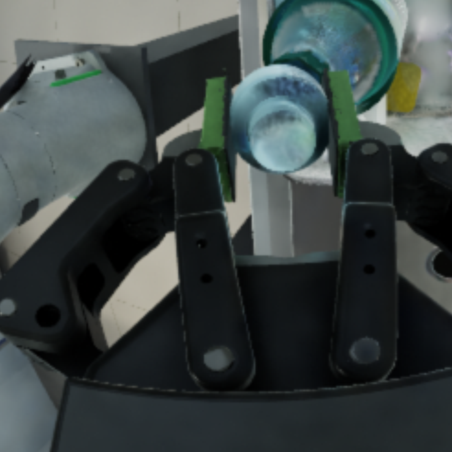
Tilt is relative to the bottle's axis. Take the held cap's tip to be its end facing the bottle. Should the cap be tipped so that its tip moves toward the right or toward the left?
Its tip should move toward the right.
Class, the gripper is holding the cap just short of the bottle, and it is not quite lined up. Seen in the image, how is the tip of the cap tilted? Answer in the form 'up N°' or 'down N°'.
down 5°
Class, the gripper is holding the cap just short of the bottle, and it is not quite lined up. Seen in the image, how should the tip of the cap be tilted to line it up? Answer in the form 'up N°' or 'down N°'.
up 5°
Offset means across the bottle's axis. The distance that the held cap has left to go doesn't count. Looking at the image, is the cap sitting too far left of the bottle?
No
